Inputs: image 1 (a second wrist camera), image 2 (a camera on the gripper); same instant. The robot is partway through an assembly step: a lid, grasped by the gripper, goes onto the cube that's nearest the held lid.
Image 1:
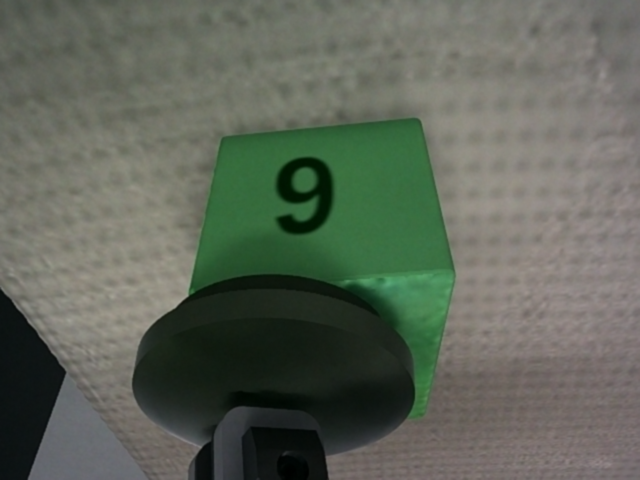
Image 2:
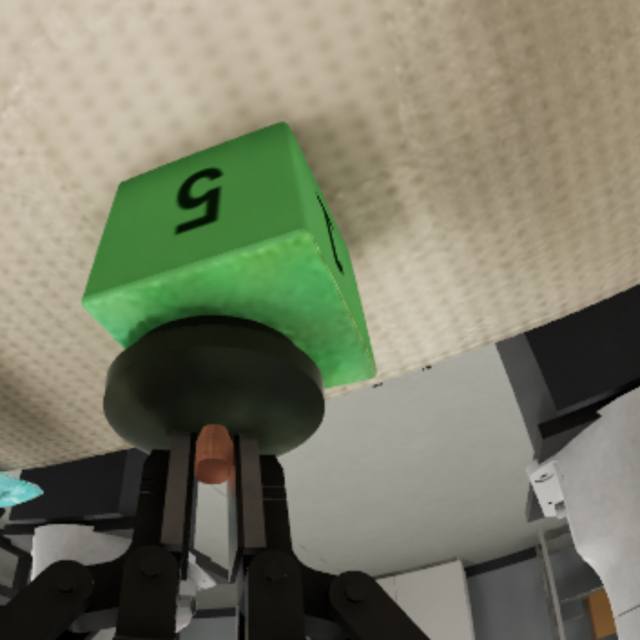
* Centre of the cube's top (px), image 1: [315, 366]
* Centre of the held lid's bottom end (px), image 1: [278, 347]
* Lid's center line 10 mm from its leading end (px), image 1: [276, 382]
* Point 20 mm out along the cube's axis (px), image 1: [315, 436]
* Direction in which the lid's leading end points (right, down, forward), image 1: [0.01, -0.72, 0.70]
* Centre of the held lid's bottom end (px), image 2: [214, 377]
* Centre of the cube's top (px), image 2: [239, 346]
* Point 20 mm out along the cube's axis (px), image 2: [239, 402]
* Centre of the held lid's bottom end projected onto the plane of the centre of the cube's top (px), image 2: [214, 372]
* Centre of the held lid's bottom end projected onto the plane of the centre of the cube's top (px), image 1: [278, 341]
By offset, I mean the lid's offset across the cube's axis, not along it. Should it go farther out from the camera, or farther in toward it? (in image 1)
Farther out from the camera, 11.1 mm.
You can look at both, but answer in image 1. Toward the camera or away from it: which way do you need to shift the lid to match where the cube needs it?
Away
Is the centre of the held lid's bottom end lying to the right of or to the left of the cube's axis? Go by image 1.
Left
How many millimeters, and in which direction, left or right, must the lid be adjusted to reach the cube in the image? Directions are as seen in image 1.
9.8 mm, right
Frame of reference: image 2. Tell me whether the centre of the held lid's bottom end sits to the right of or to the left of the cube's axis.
Left
